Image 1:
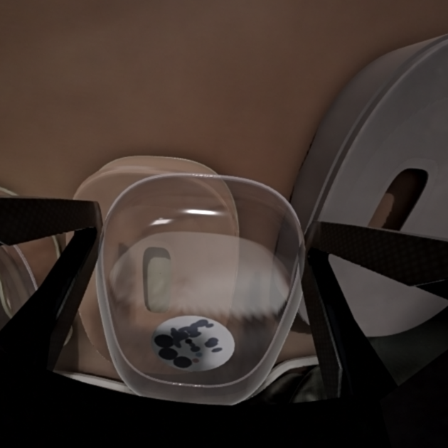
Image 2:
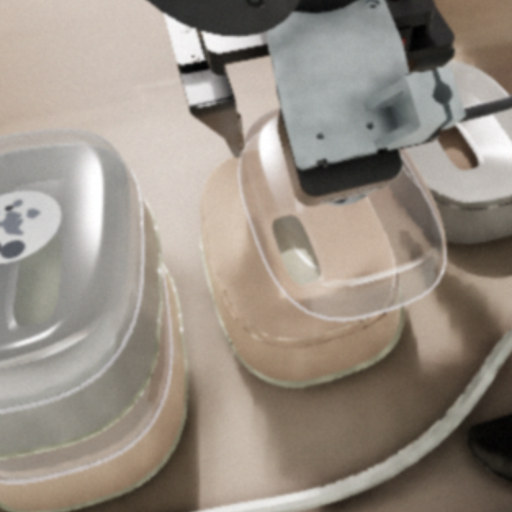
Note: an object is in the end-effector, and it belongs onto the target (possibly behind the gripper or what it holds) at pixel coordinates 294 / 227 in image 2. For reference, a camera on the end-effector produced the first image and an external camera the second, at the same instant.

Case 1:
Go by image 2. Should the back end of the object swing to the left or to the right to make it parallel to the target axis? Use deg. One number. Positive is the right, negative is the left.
-0.6

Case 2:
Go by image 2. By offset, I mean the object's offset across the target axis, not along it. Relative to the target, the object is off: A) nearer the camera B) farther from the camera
B

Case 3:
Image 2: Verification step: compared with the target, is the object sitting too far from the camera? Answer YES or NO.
YES

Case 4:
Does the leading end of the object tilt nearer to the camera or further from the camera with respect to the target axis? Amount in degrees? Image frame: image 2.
further, 3.7°

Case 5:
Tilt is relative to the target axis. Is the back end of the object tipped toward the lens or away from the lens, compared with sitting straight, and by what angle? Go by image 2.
Toward the lens, 3.7°

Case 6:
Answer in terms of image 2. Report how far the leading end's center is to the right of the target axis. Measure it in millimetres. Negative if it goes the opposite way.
23.3

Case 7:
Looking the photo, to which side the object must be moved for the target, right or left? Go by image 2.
Left
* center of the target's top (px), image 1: (152, 299)
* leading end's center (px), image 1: (194, 312)
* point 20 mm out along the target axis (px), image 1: (144, 322)
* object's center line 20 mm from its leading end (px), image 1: (192, 342)
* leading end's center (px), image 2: (337, 203)
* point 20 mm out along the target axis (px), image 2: (292, 202)
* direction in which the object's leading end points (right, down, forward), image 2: [-0.02, 0.66, 0.75]
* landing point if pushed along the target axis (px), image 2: (337, 215)
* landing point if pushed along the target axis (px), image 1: (194, 301)
